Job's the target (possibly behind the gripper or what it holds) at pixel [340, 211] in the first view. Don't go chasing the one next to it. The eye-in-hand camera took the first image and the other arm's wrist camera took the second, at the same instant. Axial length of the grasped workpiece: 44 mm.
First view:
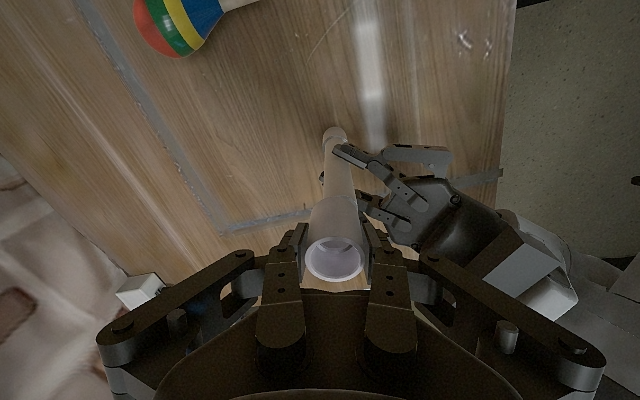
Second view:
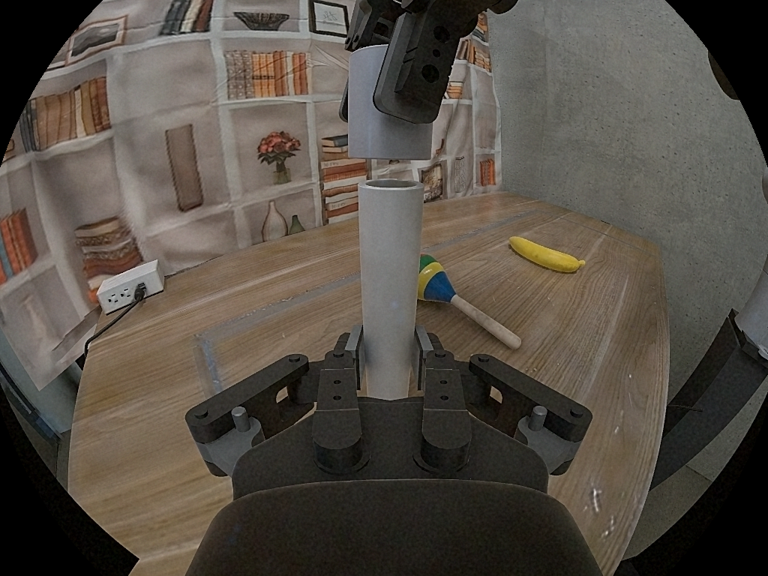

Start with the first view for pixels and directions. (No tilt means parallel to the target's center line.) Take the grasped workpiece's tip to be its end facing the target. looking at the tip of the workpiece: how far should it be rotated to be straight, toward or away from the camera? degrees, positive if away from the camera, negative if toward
-2°

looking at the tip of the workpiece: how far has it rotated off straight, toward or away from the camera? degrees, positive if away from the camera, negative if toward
+2°

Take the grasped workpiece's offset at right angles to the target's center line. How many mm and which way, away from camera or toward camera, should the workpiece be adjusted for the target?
1.8 mm away from the camera.

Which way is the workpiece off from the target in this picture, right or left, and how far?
Left, 4.4 mm
